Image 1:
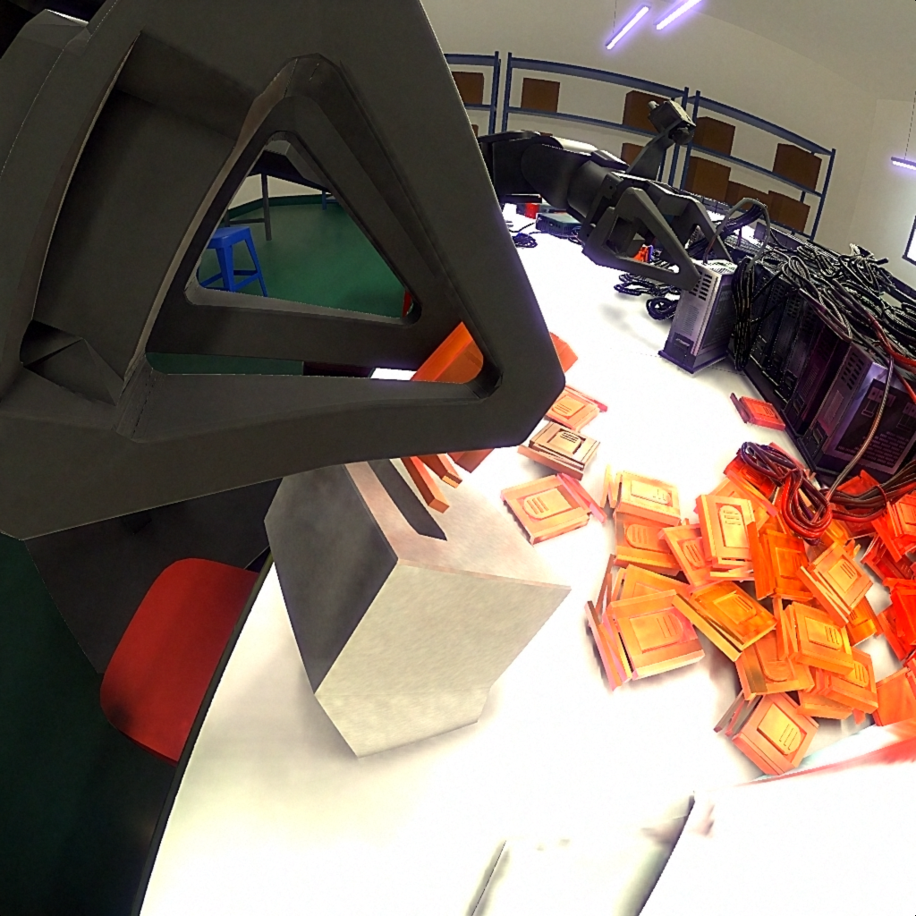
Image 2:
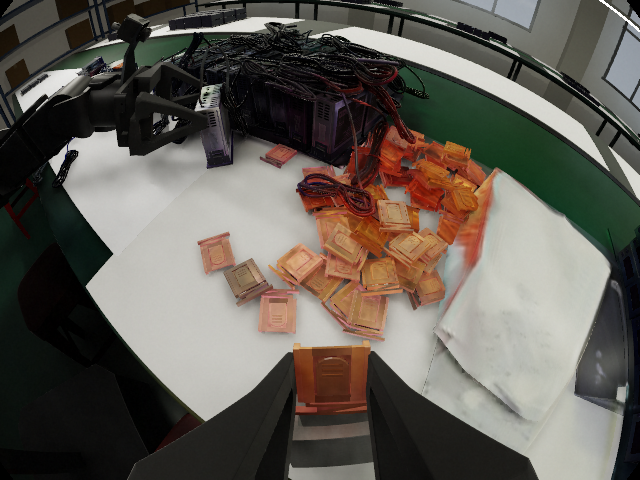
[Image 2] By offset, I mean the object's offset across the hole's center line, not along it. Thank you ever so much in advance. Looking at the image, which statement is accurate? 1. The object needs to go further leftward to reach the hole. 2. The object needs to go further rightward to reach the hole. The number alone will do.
2
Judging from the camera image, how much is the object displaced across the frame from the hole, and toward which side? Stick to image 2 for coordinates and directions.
2 mm toward the left
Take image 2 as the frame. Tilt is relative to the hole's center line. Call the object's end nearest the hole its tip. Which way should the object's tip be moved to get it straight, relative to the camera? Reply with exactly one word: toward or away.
away
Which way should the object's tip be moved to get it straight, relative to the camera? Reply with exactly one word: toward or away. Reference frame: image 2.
away
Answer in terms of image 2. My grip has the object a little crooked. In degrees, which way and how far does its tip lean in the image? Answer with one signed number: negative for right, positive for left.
6°
